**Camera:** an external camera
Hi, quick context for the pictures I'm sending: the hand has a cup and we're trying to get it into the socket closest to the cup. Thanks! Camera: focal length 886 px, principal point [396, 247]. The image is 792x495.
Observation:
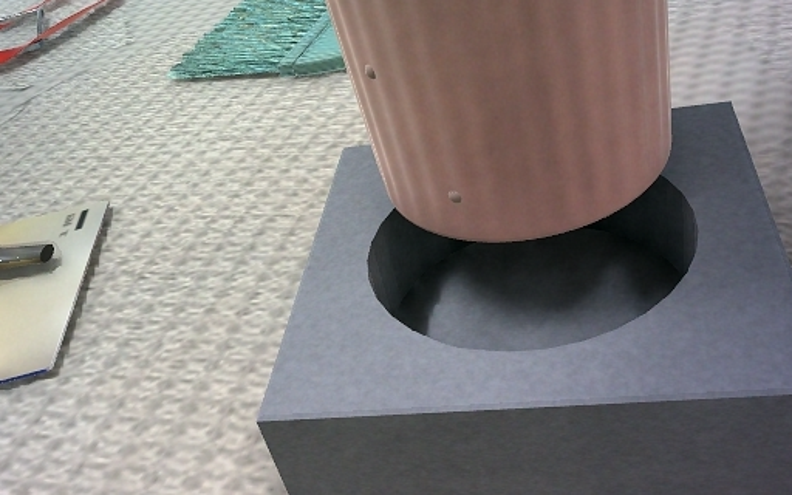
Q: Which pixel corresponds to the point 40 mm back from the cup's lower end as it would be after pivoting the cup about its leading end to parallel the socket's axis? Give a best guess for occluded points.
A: [504, 17]
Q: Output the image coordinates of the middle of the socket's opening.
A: [525, 236]
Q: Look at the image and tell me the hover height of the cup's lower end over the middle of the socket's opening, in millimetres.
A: 1.1 mm
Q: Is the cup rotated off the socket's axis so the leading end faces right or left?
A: Right
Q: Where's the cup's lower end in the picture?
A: [524, 159]
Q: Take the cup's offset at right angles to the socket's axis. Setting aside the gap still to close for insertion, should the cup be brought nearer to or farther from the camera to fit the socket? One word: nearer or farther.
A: nearer
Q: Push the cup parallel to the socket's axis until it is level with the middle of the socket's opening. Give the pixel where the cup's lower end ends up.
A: [525, 162]
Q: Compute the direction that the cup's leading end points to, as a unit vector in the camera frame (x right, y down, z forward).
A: [0.23, 0.79, 0.57]
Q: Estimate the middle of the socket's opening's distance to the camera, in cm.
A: 21.1 cm
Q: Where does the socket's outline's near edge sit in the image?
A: [541, 350]
